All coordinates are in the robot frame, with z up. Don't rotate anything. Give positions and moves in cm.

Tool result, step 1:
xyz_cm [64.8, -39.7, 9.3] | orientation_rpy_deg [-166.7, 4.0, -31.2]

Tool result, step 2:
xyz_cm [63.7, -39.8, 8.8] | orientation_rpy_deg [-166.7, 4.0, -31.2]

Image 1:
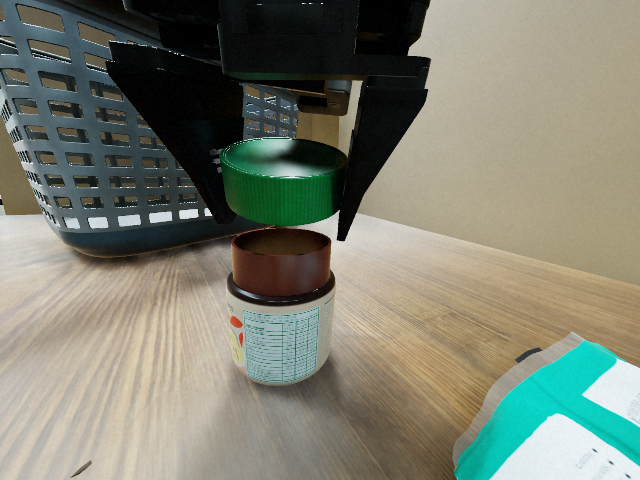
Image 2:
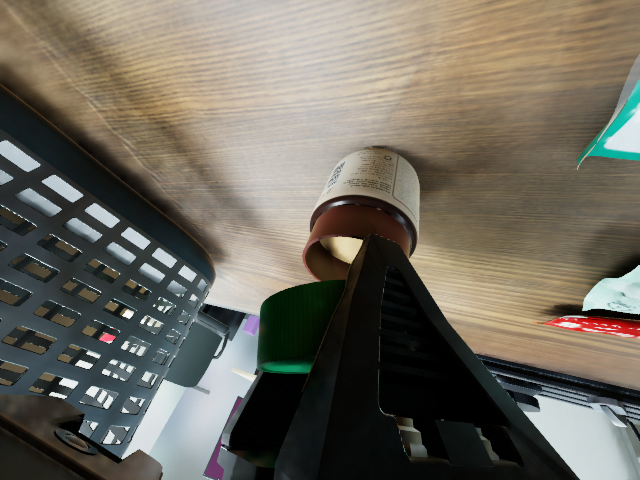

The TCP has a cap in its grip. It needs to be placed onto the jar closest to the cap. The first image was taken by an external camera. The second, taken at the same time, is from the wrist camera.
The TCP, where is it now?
[63.7, -39.8, 8.8]
